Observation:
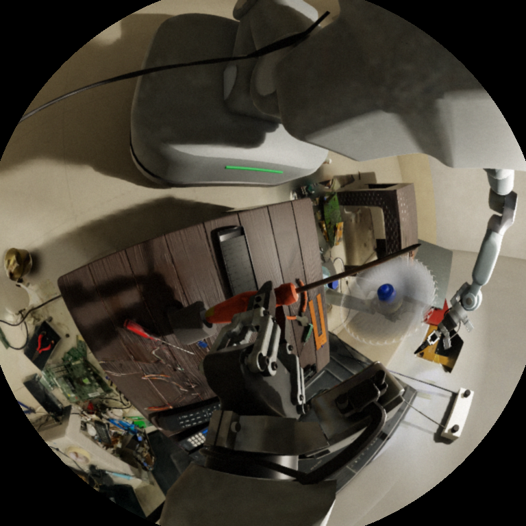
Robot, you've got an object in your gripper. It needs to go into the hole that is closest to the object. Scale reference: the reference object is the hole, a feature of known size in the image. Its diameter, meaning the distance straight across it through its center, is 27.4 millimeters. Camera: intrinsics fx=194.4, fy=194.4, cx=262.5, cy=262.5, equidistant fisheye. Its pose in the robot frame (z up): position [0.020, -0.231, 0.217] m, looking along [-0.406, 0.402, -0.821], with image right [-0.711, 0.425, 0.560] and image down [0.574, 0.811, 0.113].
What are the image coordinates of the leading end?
(207, 317)
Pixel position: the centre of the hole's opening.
(206, 317)
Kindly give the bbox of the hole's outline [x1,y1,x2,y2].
[199, 307, 212, 328]
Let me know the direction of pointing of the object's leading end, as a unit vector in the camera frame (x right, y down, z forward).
[-0.90, 0.34, 0.27]
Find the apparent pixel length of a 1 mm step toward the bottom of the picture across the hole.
0.8
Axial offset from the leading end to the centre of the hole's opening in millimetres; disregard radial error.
2.7 mm
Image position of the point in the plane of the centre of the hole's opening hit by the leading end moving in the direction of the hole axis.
(205, 317)
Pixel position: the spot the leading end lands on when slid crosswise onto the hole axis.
(208, 316)
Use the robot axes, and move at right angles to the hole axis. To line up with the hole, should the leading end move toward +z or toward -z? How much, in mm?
Hard to tell from this view: somewhere between 6.0 mm -z and 4.0 mm +z. I'd look again from closer, or from another side.
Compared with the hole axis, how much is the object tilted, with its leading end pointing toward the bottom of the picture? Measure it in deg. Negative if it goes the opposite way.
-7
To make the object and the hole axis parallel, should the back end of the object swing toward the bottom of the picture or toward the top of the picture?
up
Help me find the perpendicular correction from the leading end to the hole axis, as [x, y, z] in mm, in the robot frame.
[-0.7, 1.0, -1.2]
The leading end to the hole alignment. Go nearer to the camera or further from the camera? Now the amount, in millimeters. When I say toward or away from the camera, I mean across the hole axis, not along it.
Hard to tell from this view: somewhere between 1.0 mm nearer and 12.0 mm further. A closer look or another angle would help.
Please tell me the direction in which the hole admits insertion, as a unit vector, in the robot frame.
[0.87, 0.00, -0.50]
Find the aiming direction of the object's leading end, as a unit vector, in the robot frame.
[0.72, 0.00, -0.69]
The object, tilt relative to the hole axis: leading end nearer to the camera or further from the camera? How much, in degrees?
12° further
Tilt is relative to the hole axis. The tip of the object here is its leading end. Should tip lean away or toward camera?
toward
